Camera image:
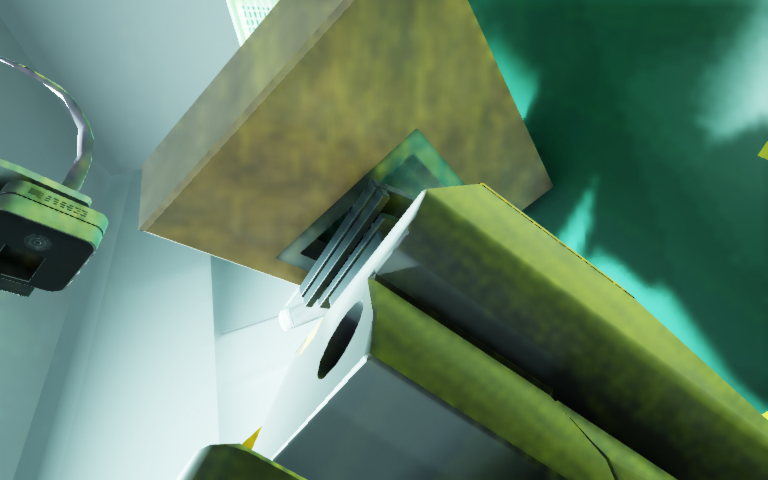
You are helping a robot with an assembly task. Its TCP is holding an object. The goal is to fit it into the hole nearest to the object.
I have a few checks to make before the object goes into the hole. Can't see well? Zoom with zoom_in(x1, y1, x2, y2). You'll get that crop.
zoom_in(150, 90, 510, 450)
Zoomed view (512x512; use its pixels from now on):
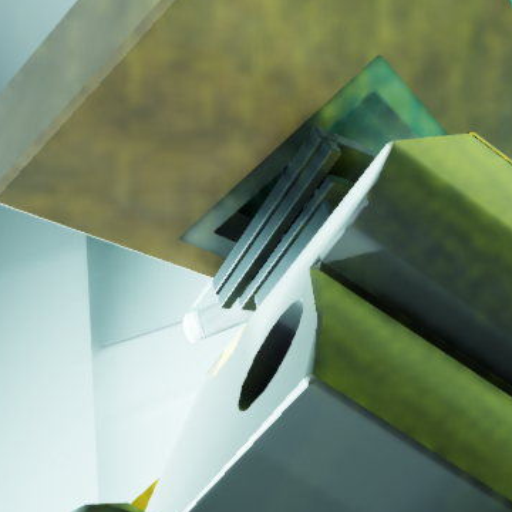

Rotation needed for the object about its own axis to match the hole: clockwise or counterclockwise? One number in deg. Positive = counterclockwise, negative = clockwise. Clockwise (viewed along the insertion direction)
-16

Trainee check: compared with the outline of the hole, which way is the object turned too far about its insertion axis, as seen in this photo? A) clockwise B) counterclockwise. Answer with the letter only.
B

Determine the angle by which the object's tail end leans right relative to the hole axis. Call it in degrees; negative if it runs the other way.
-1

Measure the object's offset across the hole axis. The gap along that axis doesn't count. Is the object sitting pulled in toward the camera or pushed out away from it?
Pulled in toward the camera, 2.2 mm.

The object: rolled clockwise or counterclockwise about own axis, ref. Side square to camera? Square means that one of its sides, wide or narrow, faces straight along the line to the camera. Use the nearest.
Counterclockwise

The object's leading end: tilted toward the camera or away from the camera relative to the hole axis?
Away

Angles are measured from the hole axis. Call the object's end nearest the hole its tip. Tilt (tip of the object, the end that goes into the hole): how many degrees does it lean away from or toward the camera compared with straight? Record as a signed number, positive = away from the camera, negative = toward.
5°
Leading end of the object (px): (343, 232)
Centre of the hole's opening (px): (350, 206)
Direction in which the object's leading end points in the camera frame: [-0.33, -0.65, 0.68]
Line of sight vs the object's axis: 50°
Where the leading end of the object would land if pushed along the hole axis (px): (331, 210)
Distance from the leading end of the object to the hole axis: 4.9 mm
